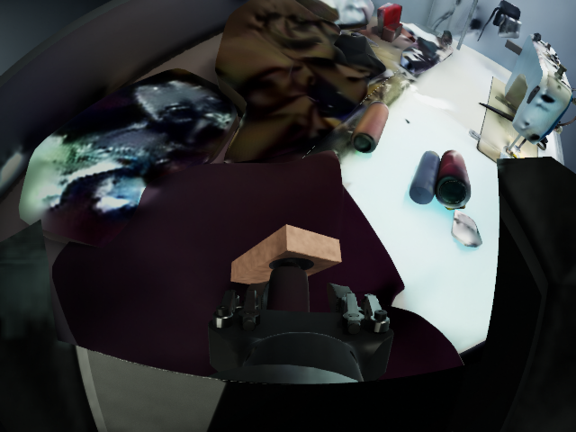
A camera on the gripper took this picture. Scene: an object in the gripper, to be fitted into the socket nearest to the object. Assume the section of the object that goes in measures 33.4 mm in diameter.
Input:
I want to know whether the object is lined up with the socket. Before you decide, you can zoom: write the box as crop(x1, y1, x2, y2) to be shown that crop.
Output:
crop(250, 240, 350, 340)
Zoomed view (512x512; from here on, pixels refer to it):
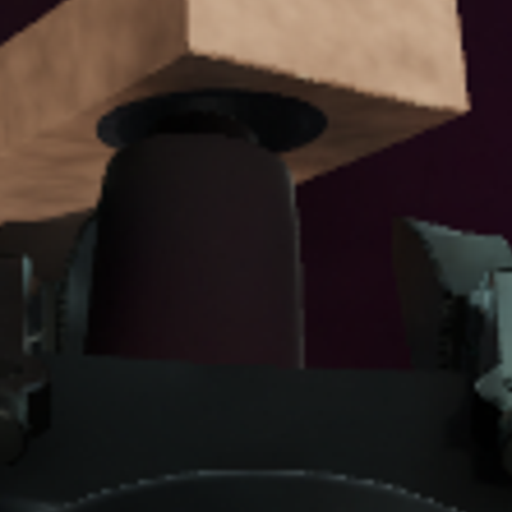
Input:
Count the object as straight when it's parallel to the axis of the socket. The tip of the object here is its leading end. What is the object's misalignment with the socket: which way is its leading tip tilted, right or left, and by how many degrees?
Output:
Right, 3.9 degrees
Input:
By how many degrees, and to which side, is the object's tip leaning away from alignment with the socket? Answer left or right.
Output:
3.9 degrees, right
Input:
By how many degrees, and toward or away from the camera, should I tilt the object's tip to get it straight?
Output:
11.7 degrees, toward the camera.
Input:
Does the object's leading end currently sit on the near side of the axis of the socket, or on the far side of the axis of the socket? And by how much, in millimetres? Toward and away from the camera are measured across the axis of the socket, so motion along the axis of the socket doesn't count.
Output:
Unclear from this view: probably between 15.0 mm to the near side and 4.0 mm to the near side. I'd look again from closer, or from another side.
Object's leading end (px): (201, 134)
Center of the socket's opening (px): (211, 129)
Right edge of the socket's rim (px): (307, 125)
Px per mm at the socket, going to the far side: 1.8
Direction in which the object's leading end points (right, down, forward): [0.05, -0.75, 0.65]
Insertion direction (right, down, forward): [-0.03, -0.87, 0.49]
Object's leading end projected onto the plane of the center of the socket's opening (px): (200, 118)
